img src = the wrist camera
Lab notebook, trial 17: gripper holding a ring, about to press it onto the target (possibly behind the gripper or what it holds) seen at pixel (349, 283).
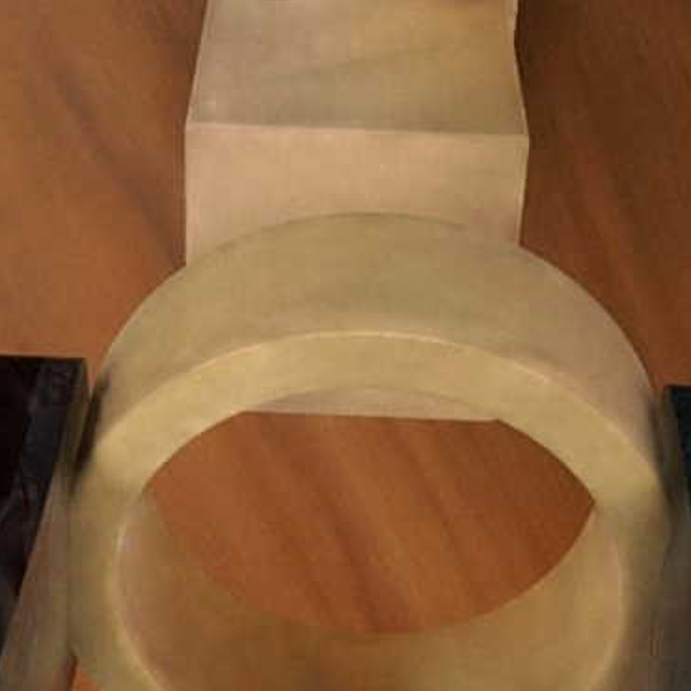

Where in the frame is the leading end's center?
(371, 457)
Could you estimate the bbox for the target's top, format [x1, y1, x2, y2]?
[181, 125, 532, 425]
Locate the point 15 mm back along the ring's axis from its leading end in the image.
(366, 598)
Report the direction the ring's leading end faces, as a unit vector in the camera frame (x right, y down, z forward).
[0.06, -0.56, 0.83]
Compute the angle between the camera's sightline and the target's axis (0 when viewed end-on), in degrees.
31°
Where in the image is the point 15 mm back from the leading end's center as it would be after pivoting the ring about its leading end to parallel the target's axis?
(371, 598)
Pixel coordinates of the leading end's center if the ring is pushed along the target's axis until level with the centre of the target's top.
(371, 252)
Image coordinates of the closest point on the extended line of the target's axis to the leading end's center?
(345, 491)
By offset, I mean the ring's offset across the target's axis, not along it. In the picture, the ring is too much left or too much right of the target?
Too much right
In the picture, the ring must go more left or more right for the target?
More left
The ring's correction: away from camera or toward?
Away from the camera.
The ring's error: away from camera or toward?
Toward the camera.
